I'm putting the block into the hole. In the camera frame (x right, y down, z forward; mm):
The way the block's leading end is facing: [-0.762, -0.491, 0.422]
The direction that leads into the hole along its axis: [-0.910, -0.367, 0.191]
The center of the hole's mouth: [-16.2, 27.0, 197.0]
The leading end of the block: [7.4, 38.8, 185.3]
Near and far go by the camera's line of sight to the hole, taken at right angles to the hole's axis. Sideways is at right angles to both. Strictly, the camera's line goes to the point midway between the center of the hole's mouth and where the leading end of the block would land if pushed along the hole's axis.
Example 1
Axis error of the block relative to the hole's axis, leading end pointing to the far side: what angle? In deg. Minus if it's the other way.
13

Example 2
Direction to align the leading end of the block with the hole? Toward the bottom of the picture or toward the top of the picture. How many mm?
Up, 3.2 mm

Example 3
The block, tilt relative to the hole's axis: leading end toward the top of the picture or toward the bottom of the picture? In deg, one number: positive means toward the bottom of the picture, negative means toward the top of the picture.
-12

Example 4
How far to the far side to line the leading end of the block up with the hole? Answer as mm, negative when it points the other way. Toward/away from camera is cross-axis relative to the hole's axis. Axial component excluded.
6.1
